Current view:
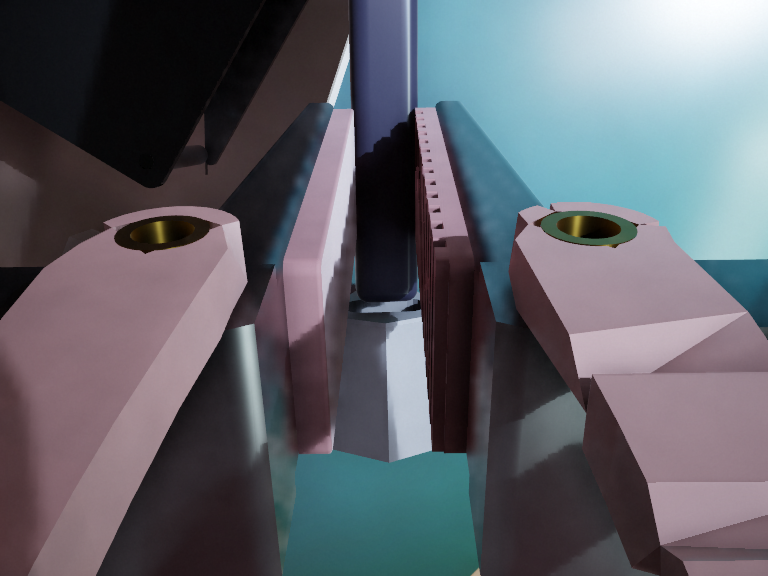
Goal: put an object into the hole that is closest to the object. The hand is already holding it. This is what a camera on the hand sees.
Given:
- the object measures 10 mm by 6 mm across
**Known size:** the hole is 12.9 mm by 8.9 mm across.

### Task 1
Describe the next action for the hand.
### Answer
Tilt the object's rear end 5 degrees away from the camera, pivoting on its leading end. Twist it 5 degrees clockwise, as seen from its rear end. Move the object 2.3 mm away from the camera. Then guide it straight in.
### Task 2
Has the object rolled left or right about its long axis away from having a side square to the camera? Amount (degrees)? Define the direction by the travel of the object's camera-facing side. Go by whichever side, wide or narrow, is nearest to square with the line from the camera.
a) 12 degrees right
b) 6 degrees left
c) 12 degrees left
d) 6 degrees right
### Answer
d
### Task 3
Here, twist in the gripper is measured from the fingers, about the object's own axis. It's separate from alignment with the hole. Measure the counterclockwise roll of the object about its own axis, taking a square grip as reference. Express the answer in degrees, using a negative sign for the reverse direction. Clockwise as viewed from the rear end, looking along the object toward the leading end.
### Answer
7
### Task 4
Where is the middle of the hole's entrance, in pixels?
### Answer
(385, 305)
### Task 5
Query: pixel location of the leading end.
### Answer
(386, 299)
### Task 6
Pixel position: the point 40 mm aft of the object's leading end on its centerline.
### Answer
(383, 41)
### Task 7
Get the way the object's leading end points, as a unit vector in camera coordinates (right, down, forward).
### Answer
[0.01, 0.96, 0.29]
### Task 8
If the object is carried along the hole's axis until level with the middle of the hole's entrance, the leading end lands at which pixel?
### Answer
(386, 308)
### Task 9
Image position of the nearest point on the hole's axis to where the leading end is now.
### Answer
(384, 296)
